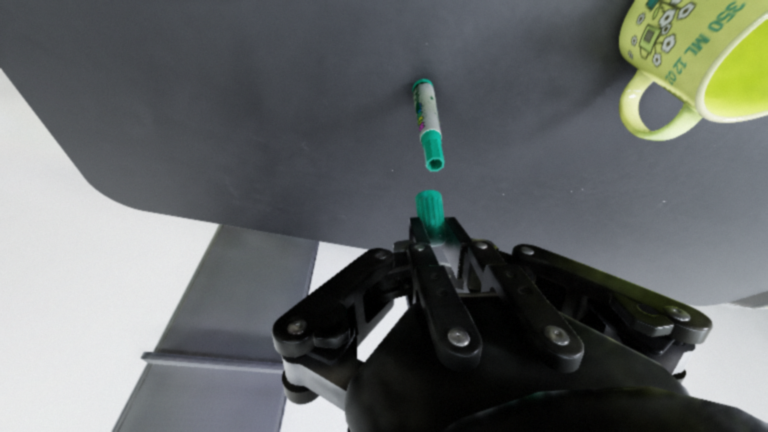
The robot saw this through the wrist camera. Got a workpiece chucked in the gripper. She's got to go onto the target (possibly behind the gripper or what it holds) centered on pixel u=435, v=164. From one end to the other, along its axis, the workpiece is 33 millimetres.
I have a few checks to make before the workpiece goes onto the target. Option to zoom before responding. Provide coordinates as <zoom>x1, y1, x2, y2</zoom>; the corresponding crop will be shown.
<zoom>350, 130, 480, 260</zoom>
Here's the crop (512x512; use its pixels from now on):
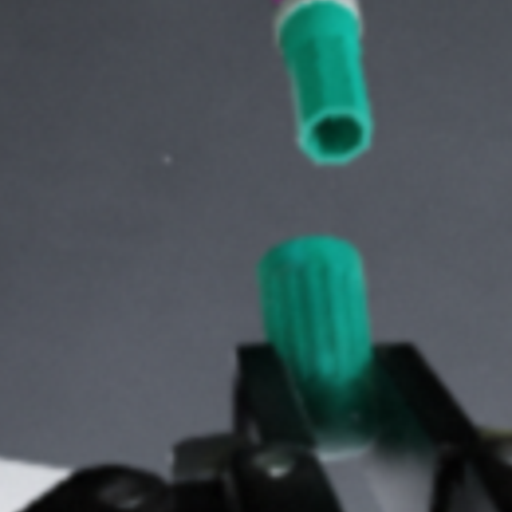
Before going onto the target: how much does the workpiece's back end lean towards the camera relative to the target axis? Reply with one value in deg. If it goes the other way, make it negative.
-8.7
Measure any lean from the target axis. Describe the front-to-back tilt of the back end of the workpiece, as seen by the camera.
Leaning away from the camera
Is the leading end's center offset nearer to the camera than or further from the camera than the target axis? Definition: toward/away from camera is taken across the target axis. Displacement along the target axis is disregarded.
further
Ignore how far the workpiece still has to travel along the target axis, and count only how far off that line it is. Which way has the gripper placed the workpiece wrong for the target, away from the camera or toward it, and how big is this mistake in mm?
Away from the camera, 4.4 mm.
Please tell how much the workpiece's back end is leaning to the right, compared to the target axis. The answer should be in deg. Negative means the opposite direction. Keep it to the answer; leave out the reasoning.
0.0
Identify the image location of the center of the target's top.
(335,136)
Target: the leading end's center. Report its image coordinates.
(307,265)
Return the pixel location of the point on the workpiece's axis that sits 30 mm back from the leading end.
(328,427)
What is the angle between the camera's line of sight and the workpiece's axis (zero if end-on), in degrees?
55.4°
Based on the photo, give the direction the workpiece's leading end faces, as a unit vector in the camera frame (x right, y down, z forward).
[-0.02, -0.85, 0.52]
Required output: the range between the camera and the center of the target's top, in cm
19.4 cm
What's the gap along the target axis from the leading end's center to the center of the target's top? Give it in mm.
26.0 mm
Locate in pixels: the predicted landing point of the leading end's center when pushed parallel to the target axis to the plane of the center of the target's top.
(294,162)
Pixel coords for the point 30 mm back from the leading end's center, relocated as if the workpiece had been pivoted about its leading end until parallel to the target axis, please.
(326,412)
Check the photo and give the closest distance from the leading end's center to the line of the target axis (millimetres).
9.0 mm
